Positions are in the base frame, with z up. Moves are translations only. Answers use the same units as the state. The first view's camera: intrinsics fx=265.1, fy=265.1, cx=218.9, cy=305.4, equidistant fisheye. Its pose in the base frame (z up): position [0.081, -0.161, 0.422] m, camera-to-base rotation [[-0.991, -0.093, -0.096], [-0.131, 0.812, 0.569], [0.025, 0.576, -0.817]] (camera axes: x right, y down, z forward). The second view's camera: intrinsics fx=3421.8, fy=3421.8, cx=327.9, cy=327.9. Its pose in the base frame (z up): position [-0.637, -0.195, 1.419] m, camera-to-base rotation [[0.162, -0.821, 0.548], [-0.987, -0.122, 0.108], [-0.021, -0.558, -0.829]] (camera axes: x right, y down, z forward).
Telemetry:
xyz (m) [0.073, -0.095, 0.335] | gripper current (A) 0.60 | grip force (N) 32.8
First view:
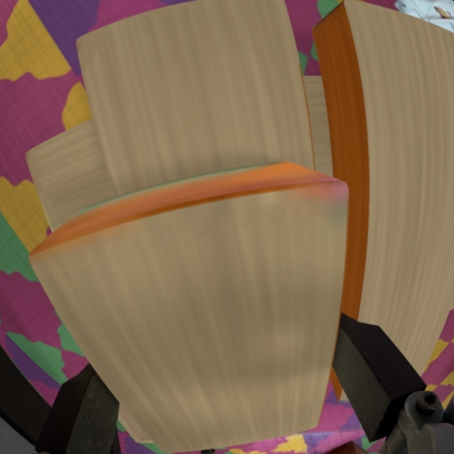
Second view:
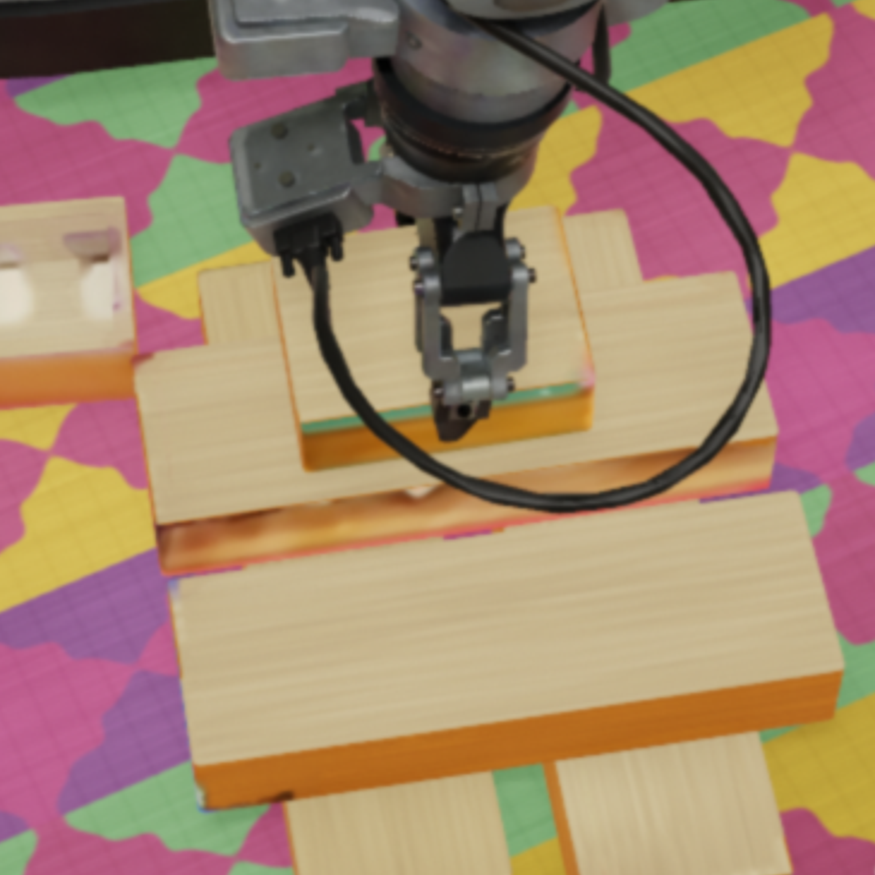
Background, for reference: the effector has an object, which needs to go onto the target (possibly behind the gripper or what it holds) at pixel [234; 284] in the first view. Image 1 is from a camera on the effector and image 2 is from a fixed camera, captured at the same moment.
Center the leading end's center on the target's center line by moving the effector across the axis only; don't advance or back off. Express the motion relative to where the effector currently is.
[-0.009, -0.009, 0.000]
